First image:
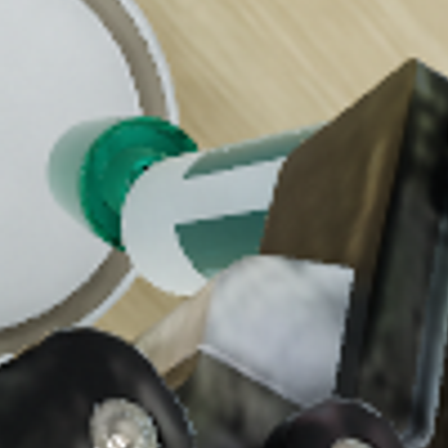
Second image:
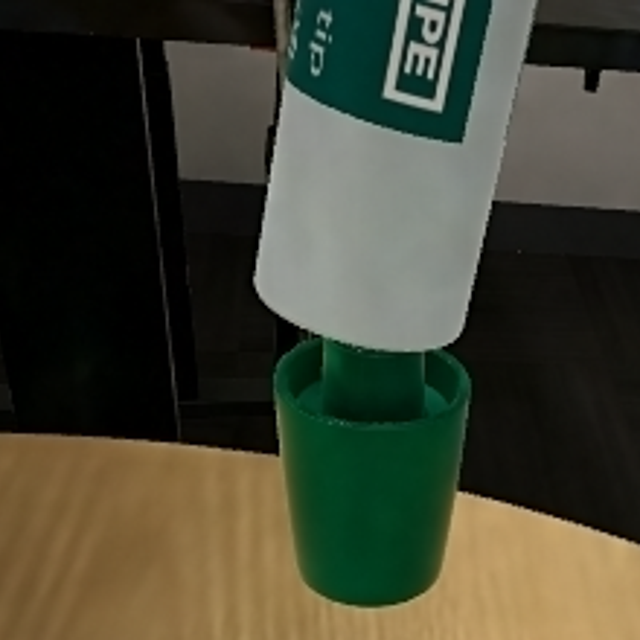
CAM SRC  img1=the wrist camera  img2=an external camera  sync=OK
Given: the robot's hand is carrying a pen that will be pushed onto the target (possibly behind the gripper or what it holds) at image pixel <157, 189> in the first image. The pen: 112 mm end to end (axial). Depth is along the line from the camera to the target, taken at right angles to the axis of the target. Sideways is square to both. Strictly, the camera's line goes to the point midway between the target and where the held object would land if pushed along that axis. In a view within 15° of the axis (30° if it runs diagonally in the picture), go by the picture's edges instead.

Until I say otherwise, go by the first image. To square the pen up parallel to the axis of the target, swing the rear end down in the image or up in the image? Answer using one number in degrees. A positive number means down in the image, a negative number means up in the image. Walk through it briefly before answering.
Leading end at (185, 226)
20 mm back along its center line: (249, 215)
If it were straight, that would be at (242, 245)
The difference has a component of 30.9 px up in the image
At about 8.32 px/mm, that's 30.9 / 8.32 = 3.7 mm
Its rear end leans asin(3.7 / 20) = 11° that way, so its leading end points down in the image
Answer: 11
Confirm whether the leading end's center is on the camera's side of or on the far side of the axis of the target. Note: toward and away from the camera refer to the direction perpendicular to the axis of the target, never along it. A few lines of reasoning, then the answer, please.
The first image: leading end at (185, 226), target at (157, 189)
The second image: leading end at (360, 308), target at (374, 329)
Let g be the gap along the axis, d the offset away from the first image's camera, and s the offset downward in the first image
s ≈ 3.5 mm
In the first image it looks 4.8 mm out along the axis: 0.34 g + 0.94 d - 0.02 s = 4.8
In the second image it looks 1.8 mm out along the axis: 0.88 g - 0.41 d - 0.23 s = 1.8
Solving: g = 4.6 mm, d = 3.5 mm
Answer: far side
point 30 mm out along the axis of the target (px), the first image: (241, 214)
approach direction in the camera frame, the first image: [-0.37, 0.07, 0.93]
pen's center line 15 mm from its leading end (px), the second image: (392, 139)
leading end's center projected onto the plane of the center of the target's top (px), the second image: (359, 353)
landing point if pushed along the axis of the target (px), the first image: (173, 222)
